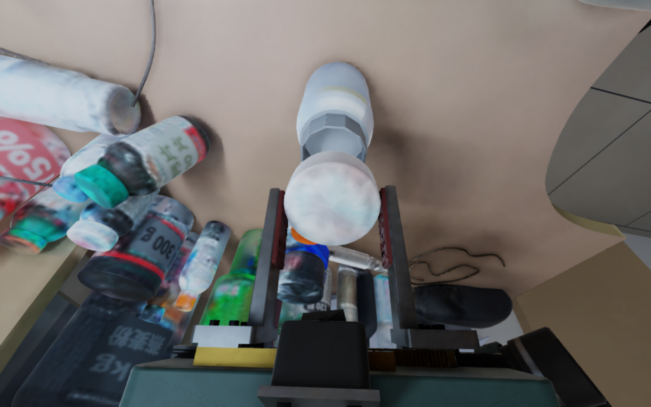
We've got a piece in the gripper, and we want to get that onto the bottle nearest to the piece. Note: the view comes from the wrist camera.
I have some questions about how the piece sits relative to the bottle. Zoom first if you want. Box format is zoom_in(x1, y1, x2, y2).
zoom_in(250, 110, 410, 270)
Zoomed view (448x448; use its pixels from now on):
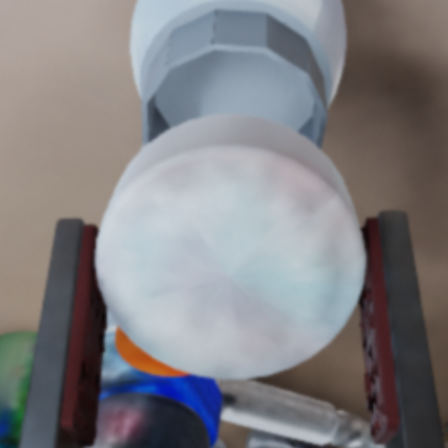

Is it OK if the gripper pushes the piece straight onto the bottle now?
No. Tilt the piece's tail end 17 degrees to the far side, pivoting on its leading end. Move the piece 3 mm to the near side. Then guide it straight on.
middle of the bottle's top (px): [232, 129]
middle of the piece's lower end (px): [231, 229]
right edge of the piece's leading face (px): [351, 235]
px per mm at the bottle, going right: 4.1
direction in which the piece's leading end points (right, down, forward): [0.05, -0.49, 0.87]
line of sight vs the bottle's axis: 35 degrees
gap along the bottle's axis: 32 mm
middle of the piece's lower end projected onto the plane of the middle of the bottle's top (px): [235, 140]
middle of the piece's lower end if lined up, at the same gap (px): [227, 217]
